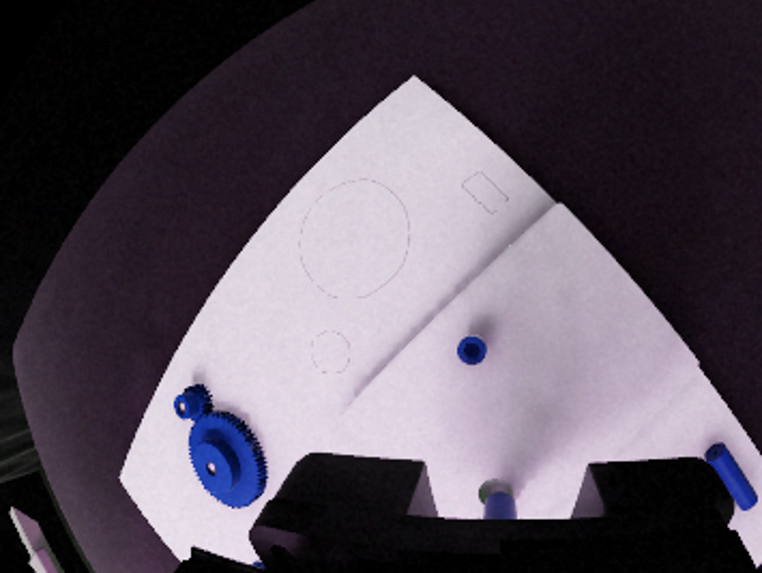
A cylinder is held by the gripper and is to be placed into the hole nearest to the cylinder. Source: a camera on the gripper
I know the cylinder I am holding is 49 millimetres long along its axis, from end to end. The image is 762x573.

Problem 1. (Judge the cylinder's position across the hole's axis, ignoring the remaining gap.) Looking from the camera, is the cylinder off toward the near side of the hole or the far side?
Far side
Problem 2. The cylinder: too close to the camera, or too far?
Too far
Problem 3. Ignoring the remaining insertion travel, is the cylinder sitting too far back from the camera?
Yes.
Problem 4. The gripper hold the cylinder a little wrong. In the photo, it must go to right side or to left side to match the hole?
Left side
